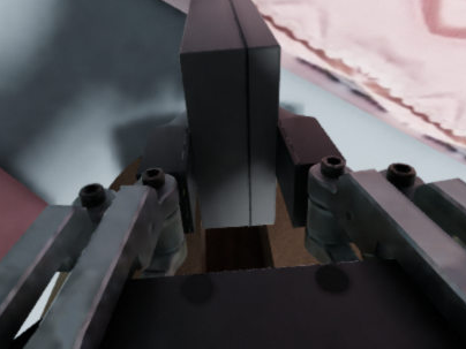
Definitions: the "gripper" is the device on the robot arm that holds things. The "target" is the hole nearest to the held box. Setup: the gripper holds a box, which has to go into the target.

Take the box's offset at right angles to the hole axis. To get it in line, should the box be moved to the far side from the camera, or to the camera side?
To the camera side, 22.2 mm.
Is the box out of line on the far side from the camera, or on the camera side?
On the far side from the camera, 22.2 mm.
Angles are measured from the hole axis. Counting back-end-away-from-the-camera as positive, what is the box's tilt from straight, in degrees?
6 degrees
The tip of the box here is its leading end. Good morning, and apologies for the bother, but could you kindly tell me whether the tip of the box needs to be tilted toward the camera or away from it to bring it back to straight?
Away
